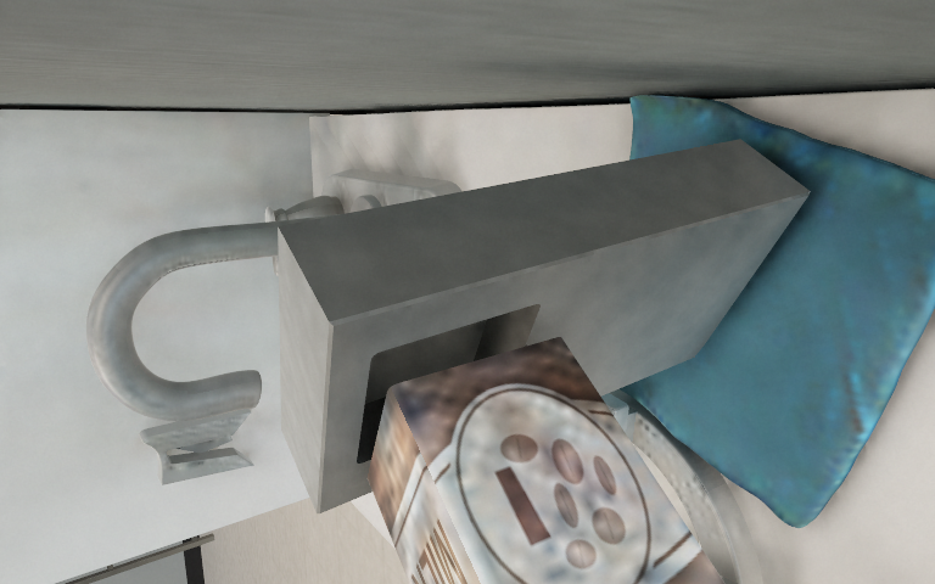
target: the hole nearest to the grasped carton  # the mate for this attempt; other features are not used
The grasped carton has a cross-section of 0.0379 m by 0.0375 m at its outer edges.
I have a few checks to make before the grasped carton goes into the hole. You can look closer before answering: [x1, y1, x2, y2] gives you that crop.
[280, 164, 700, 584]
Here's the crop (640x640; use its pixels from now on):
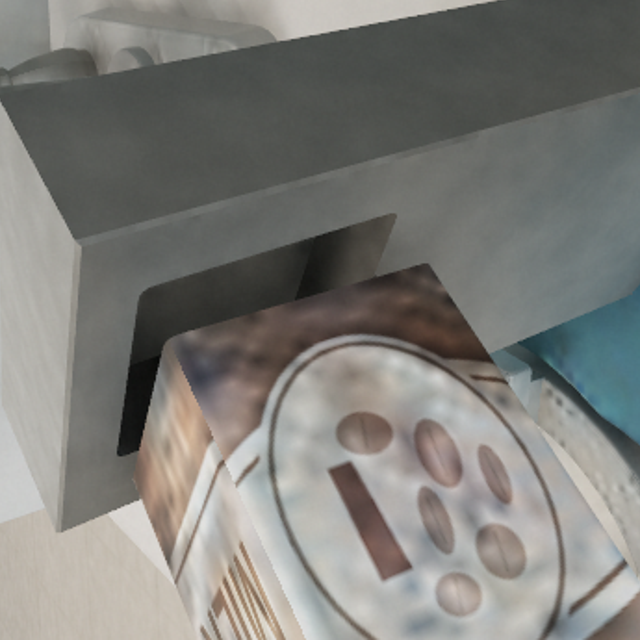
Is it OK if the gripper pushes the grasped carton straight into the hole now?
No. Tilt the grasped carton's rear end 4 deg right and 2 deg toward the camera, pivoting on its leading end. Then slide it straight in.
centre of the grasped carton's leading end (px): (276,376)
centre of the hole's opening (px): (253,338)
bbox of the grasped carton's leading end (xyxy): [131, 260, 433, 482]
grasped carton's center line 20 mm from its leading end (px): (344,509)
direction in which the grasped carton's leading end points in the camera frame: [-0.43, -0.73, 0.52]
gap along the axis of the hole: 6.5 mm
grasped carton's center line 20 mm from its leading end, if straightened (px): (354,501)
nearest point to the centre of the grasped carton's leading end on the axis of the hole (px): (276,375)
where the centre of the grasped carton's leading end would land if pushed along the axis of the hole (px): (253,340)
